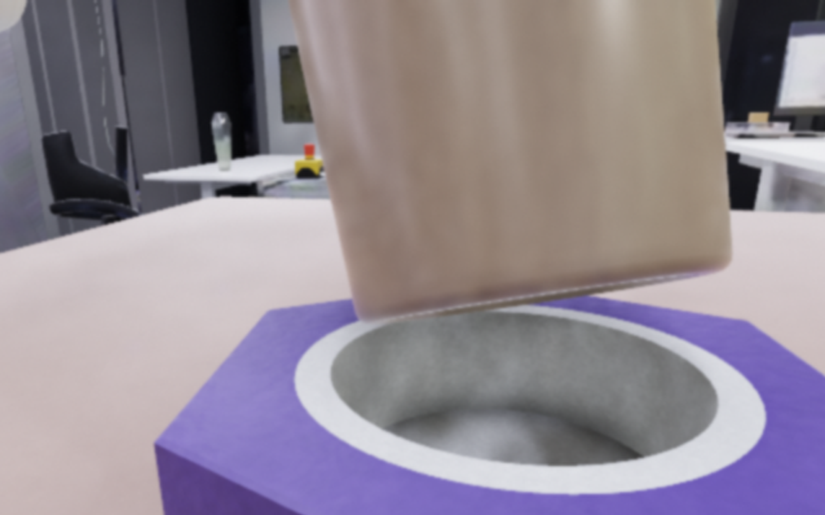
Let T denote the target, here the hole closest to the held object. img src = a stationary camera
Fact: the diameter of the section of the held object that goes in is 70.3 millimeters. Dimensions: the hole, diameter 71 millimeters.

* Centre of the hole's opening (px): (512, 367)
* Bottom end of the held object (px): (532, 301)
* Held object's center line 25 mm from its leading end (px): (512, 171)
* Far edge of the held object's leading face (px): (539, 303)
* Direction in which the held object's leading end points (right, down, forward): [0.14, 0.99, -0.02]
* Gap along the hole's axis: 13 mm
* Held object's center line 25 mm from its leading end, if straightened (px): (542, 165)
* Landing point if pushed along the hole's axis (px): (526, 366)
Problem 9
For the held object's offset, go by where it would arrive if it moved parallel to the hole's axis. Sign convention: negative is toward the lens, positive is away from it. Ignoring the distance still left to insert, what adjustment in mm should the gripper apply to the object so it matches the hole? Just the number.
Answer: -1
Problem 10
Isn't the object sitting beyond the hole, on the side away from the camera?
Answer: Yes
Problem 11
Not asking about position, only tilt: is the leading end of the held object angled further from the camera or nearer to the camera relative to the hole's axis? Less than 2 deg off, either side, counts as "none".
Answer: Nearer
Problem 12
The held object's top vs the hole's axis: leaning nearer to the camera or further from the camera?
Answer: Further
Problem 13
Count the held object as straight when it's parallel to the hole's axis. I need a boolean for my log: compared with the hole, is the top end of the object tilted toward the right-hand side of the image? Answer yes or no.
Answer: no
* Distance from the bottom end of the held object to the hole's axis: 3 mm
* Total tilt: 22 deg
